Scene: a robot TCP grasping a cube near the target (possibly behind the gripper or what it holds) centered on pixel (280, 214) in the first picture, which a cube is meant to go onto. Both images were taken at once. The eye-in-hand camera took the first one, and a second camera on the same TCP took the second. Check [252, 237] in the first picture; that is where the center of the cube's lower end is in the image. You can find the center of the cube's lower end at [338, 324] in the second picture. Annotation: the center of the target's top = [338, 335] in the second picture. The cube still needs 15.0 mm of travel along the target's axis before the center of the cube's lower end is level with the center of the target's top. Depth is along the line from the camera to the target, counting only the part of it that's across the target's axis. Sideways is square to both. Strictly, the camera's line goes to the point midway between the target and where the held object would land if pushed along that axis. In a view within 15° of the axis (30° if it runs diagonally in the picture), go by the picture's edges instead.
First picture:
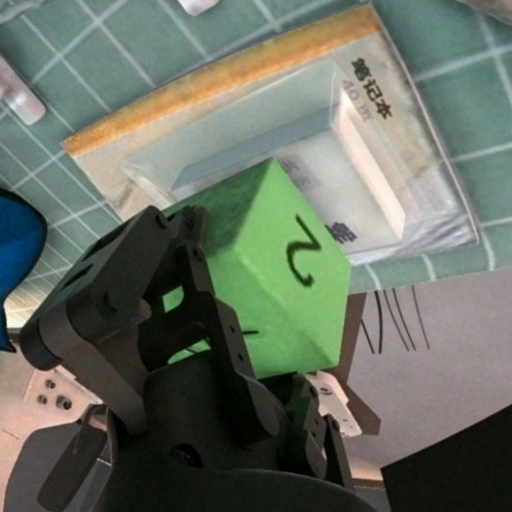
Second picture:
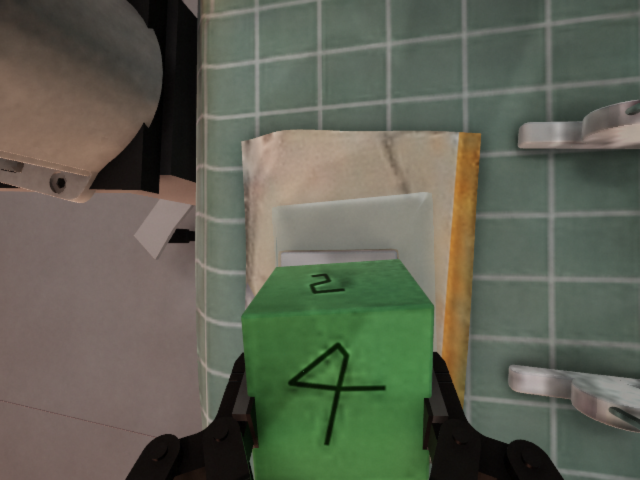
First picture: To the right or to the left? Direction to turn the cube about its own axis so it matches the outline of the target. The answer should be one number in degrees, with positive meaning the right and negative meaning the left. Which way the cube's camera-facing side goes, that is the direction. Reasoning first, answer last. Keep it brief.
Across its leading end, its midline runs from [213, 183] to [287, 285]
Matched to the target, that would run from [212, 184] to [288, 284]
So it's rolled about 1° to the right
Final answer: -1
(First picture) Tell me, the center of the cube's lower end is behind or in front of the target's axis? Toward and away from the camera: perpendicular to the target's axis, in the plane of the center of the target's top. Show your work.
The first picture: leading end at [252, 237], target at [280, 214]
The second picture: leading end at [338, 324], target at [338, 335]
Let g be the gap along the axis, d the offset away from the first picture's camera, and s the offset to the right in the first picture
s ≈ -8.7 mm
In the first picture it looks 15.3 mm out along the axis: 0.77 g + 0.64 d + 0.02 s = 15.3
In the second picture it looks -2.7 mm across the axis (right is positive): -0.94 d - 0.35 s = -2.7
Solving: g = 15.0 mm, d = 6.1 mm
Final answer: behind
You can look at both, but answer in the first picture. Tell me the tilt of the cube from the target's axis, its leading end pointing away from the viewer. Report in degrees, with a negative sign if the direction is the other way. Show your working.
If it were straight, the cube would be seen about 54° from end-on
It's seen about 40° from end-on
Its rear end leans 54 - 40 = 14° toward the viewer, so its leading end points away from the viewer
Final answer: +14
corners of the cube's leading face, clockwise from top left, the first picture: [157, 211], [280, 151], [351, 264], [231, 302]
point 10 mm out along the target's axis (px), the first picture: [275, 229]
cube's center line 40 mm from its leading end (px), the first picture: [230, 293]
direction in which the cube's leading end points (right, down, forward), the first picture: [0.20, -0.61, 0.77]
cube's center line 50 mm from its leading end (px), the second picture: [337, 380]
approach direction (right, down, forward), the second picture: [0.21, 0.01, 0.98]
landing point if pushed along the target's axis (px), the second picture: [342, 318]
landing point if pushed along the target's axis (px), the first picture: [261, 215]
